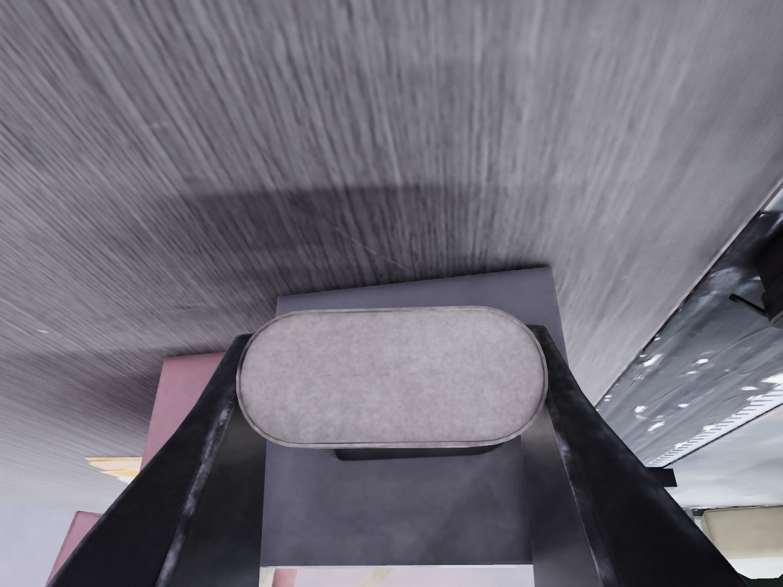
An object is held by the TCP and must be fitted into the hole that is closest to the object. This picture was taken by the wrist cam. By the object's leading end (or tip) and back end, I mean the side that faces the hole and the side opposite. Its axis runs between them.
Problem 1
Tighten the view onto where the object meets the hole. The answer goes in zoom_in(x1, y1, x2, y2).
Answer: zoom_in(230, 227, 590, 587)
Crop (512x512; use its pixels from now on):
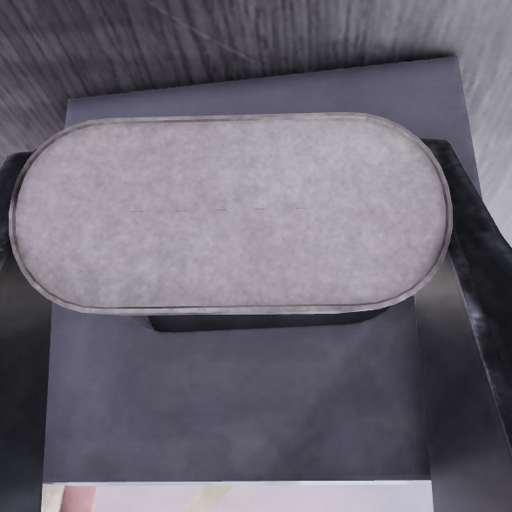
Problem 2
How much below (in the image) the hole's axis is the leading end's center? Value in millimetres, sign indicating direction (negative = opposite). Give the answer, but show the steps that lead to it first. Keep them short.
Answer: Leading end at [238, 237], hole at [256, 257]
Gap along the axis ≈ 24.1 mm
Pushed straight in, it lands at [258, 267]
Its miss has a component of 10.6 px down in the image
Scale that way ≈ 4.02 px/mm
Offset = 10.6 / 4.02 = 2.6 mm
Answer: 2.6
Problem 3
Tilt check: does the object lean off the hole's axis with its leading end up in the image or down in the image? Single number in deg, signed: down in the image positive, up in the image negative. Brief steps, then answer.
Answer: Leading end at [238, 237]
30 mm back along its center line: [231, 219]
If it were straight, that would be at [204, 186]
The difference has a component of 33.4 px down in the image
At about 5.25 px/mm, that's 33.4 / 5.25 = 6.4 mm
Its back end leans asin(6.4 / 30) = 12° that way, so its leading end points up in the image
Answer: -12
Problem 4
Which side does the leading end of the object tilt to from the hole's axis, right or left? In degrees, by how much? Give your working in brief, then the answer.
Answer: Leading end at [238, 237]
30 mm back along its center line: [231, 219]
If it were straight, that would be at [204, 186]
The difference has a component of 25.7 px right
At about 5.44 px/mm, that's 25.7 / 5.44 = 4.7 mm
Its back end leans asin(4.7 / 30) = 9° that way, so its leading end points left
Answer: Left, 9°
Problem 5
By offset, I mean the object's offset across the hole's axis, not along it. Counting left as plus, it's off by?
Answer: -0.6 mm
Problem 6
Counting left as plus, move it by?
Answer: 0.6 mm
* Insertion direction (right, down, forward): [0.22, 0.47, 0.85]
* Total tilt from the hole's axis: 15°
